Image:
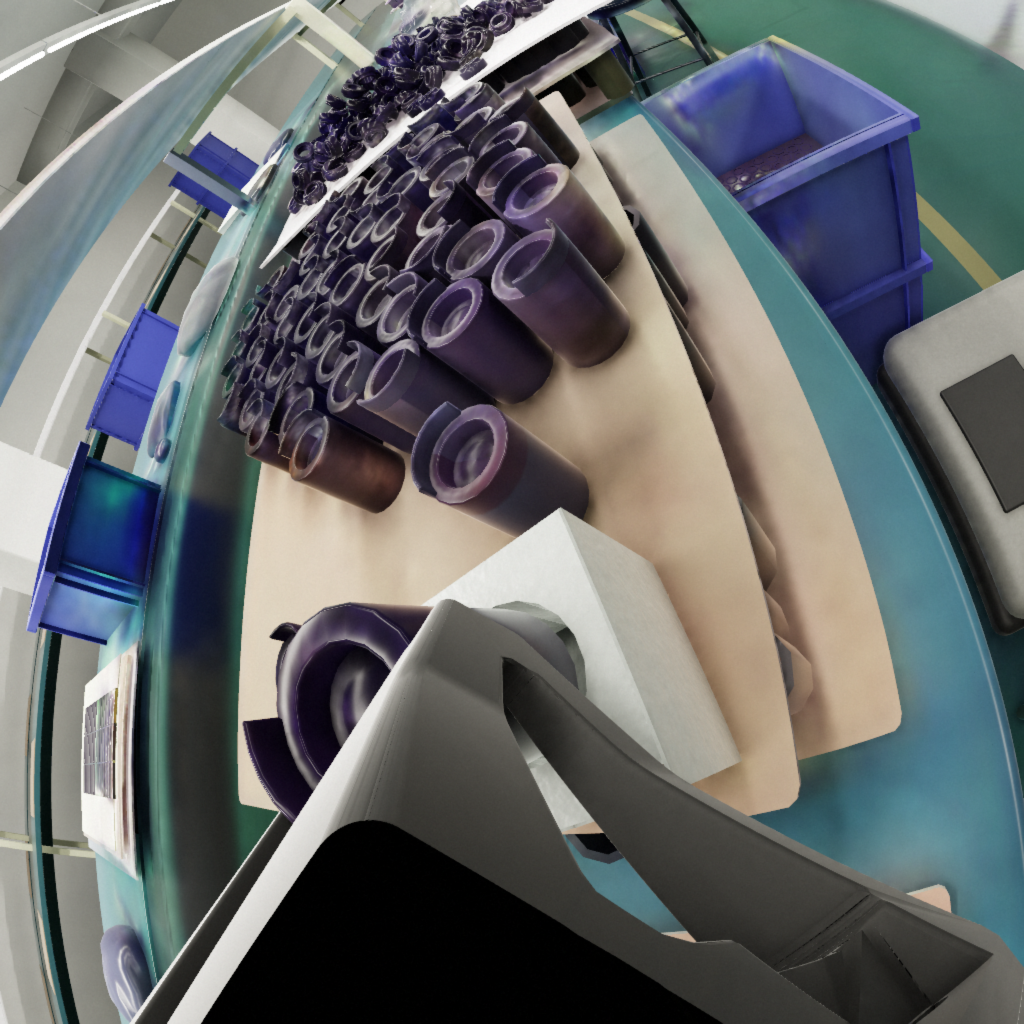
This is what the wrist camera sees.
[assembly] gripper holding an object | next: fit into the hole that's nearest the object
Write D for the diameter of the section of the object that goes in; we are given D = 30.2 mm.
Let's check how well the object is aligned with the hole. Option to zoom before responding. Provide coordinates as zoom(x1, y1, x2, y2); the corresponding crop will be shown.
zoom(150, 410, 660, 920)
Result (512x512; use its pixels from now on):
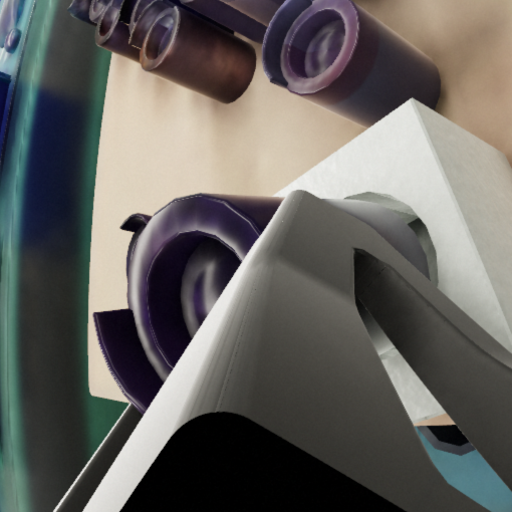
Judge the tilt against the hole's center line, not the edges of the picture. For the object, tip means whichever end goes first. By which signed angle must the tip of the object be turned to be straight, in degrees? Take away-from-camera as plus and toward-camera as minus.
-10°
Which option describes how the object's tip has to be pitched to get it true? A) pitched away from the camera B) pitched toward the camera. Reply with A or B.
B
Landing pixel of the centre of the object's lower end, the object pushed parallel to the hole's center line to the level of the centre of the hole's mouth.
[368, 278]
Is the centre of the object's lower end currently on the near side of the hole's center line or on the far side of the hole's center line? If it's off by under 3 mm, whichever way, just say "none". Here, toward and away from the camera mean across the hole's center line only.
none
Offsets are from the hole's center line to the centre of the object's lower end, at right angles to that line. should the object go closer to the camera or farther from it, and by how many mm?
farther from the camera, 1.9 mm
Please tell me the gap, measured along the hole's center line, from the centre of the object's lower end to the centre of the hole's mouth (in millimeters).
3.8 mm
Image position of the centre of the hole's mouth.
[361, 277]
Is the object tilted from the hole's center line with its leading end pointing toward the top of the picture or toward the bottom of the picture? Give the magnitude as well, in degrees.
up, 9°
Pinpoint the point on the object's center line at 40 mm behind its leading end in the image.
[213, 308]
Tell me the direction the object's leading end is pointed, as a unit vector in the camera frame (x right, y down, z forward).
[0.46, 0.17, 0.87]
